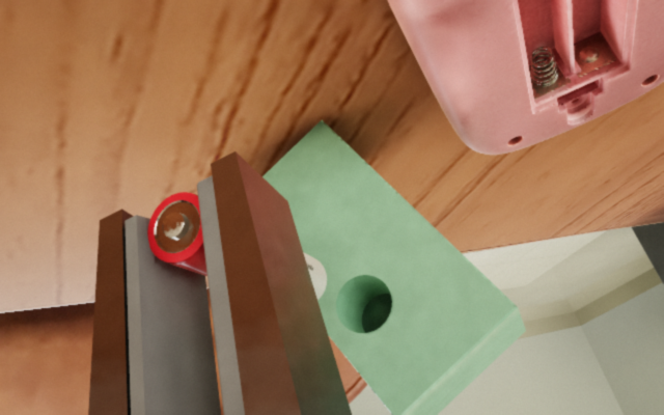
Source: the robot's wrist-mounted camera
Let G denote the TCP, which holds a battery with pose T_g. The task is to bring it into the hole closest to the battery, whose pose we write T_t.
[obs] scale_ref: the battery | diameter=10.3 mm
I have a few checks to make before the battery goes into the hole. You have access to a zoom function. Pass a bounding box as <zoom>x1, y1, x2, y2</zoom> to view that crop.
<zoom>260, 230, 420, 390</zoom>
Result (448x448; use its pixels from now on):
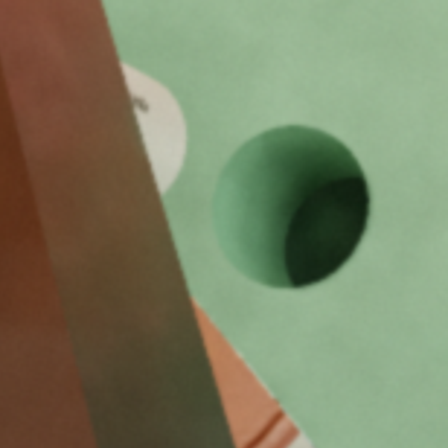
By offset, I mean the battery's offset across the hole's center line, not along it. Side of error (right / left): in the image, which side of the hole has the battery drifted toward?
Left
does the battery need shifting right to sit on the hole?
yes
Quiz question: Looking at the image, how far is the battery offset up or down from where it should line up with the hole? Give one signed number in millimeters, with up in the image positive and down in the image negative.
-2.0 mm
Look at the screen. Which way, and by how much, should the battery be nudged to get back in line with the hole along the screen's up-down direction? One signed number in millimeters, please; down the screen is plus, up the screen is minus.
-2.0 mm
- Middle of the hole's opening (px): [289, 205]
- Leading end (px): [123, 144]
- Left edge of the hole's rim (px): [211, 211]
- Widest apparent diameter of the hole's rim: 165 px
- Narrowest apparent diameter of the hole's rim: 154 px
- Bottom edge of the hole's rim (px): [290, 288]
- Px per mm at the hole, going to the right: 10.6
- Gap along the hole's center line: 33.8 mm
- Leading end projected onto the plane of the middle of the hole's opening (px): [266, 229]
